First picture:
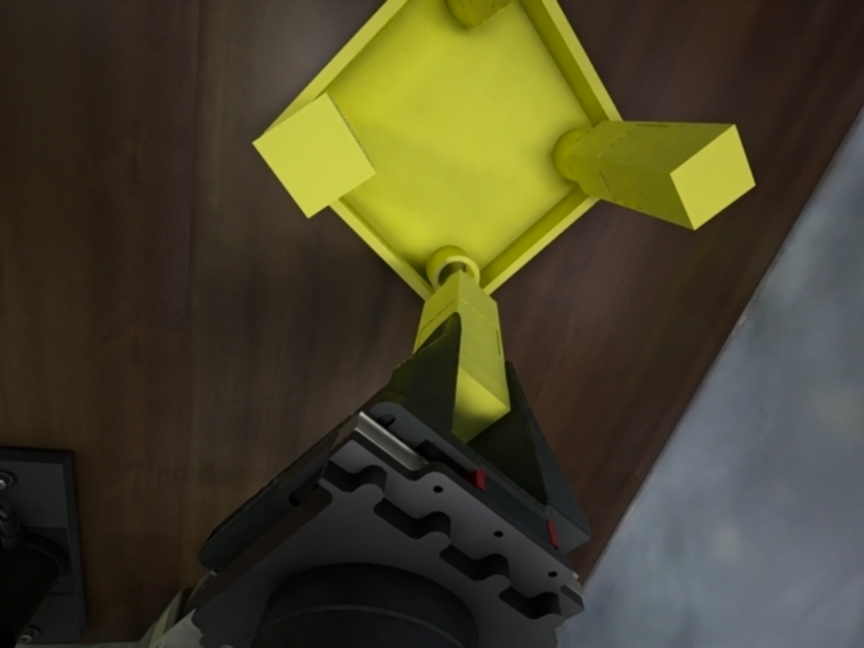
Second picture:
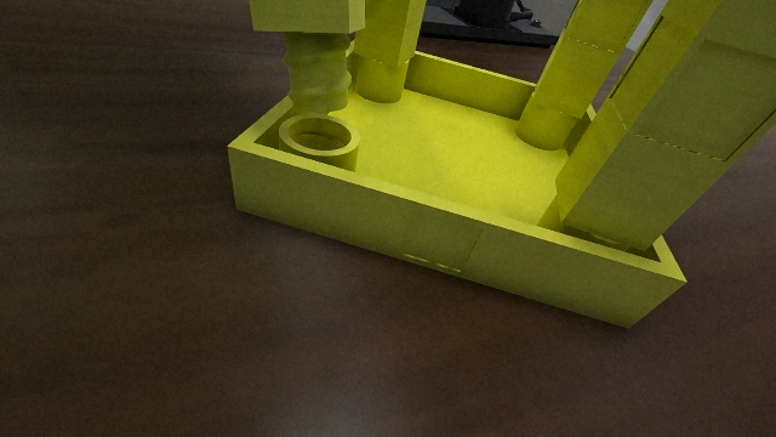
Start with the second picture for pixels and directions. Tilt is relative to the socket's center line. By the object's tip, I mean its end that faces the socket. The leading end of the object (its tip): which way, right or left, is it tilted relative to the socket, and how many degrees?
Right, 8°
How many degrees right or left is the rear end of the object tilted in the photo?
8° left.
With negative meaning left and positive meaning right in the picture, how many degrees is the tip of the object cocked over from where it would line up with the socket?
8°
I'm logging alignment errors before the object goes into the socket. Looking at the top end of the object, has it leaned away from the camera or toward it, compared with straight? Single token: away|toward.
away
